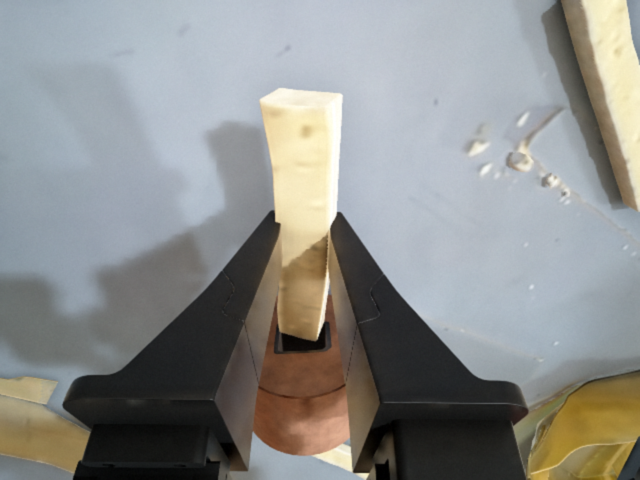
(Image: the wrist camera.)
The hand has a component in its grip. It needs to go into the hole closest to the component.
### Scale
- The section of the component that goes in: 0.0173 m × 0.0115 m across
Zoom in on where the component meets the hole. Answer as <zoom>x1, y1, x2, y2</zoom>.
<zoom>180, 180, 420, 420</zoom>
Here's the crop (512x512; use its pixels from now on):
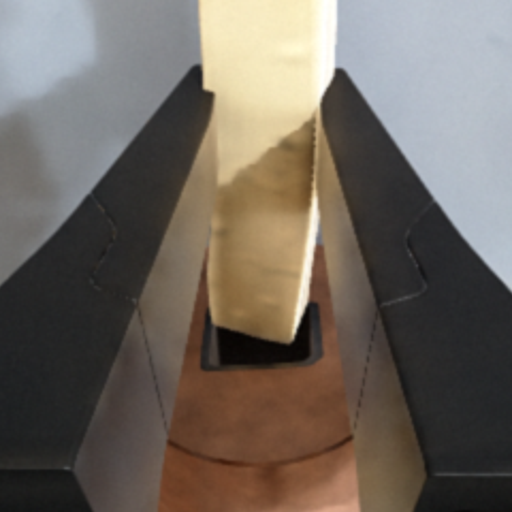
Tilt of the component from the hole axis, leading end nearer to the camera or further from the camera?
further
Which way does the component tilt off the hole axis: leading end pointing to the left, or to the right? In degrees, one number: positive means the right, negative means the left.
-1
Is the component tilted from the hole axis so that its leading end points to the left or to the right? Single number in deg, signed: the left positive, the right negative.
1
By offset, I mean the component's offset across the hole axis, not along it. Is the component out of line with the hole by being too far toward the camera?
No
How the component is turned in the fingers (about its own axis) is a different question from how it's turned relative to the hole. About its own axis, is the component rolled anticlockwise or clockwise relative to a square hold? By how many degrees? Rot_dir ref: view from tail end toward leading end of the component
17 degrees clockwise
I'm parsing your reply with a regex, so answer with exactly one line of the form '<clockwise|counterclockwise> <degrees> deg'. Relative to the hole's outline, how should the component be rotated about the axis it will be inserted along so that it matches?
counterclockwise 20 deg
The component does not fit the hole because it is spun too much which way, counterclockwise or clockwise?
clockwise
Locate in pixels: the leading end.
(260, 314)
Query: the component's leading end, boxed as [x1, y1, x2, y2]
[210, 280, 308, 350]
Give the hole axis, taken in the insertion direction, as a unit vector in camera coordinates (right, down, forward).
[0.01, 0.81, 0.59]
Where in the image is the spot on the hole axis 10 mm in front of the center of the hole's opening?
(259, 299)
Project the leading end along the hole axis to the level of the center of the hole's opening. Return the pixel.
(261, 332)
